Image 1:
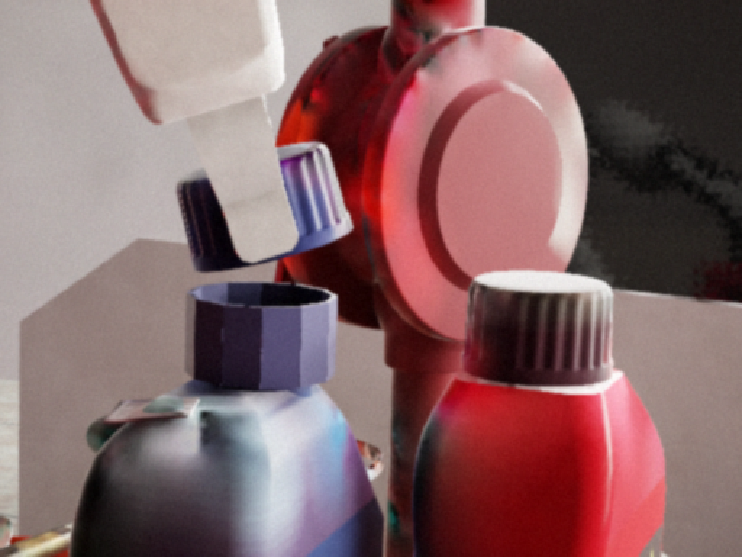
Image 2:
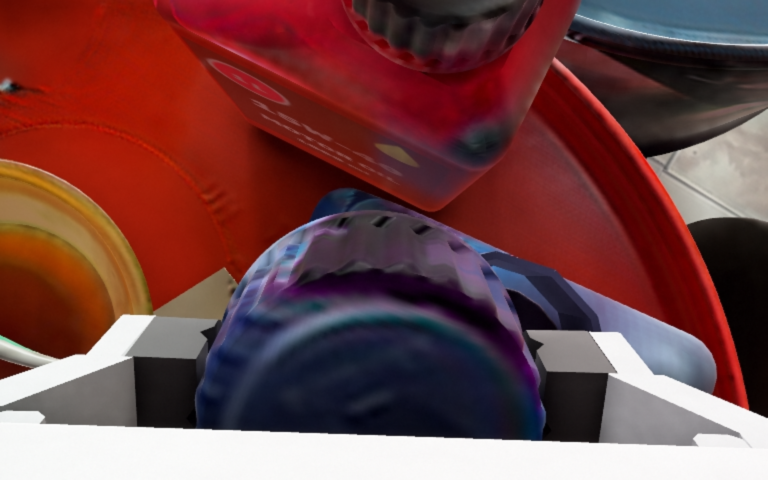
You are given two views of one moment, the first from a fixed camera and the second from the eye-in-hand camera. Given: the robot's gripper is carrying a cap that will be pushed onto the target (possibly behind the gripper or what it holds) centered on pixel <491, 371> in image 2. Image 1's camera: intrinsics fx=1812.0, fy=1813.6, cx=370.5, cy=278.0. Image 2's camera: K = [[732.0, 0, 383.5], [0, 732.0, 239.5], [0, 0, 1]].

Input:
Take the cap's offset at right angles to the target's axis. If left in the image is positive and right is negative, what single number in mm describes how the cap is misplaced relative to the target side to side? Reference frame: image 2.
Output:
+21.4 mm
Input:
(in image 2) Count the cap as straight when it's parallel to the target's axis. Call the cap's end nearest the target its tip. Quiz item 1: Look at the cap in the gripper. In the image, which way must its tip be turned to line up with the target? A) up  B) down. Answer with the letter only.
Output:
B
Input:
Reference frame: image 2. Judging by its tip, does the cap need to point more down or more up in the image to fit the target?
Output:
down
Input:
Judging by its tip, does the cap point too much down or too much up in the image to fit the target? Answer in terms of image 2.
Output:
up
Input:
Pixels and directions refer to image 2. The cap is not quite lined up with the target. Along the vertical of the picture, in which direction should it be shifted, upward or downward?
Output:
Downward
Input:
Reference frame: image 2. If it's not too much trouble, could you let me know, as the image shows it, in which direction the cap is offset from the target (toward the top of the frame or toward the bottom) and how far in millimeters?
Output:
Toward the top of the frame, 4.0 mm
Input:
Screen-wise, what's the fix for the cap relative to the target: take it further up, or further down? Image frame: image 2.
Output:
Take it further down on the screen.
